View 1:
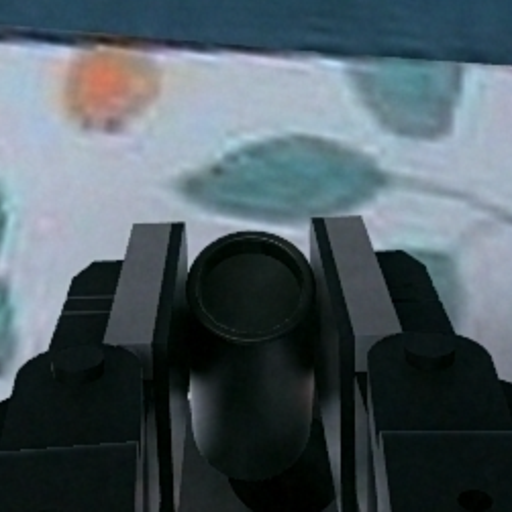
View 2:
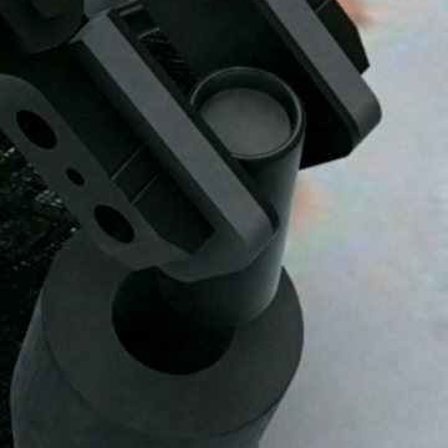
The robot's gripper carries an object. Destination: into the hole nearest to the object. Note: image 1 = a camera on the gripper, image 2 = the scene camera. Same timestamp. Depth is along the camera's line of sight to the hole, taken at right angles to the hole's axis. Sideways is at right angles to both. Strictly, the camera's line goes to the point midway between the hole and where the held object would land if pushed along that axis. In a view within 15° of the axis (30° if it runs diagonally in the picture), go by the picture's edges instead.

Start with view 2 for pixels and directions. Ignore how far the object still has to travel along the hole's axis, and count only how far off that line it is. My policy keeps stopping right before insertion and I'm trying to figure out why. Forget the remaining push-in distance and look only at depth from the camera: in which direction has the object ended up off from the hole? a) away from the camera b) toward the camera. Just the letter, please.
a
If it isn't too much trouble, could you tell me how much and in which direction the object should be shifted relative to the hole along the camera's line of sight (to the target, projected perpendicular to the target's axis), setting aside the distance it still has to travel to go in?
5 mm toward the camera
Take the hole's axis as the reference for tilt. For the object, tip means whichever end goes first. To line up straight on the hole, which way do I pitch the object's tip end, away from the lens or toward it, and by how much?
Away from the lens, 3°
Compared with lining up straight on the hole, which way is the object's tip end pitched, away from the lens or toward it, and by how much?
Toward the lens, 3°
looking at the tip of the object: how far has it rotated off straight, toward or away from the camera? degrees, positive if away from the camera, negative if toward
-3°
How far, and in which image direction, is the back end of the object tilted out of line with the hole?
8° to the left
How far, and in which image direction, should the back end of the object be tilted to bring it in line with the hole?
8° to the right
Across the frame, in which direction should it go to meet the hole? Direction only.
left
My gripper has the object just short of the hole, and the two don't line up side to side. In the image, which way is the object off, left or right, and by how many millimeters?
Right, 3 mm
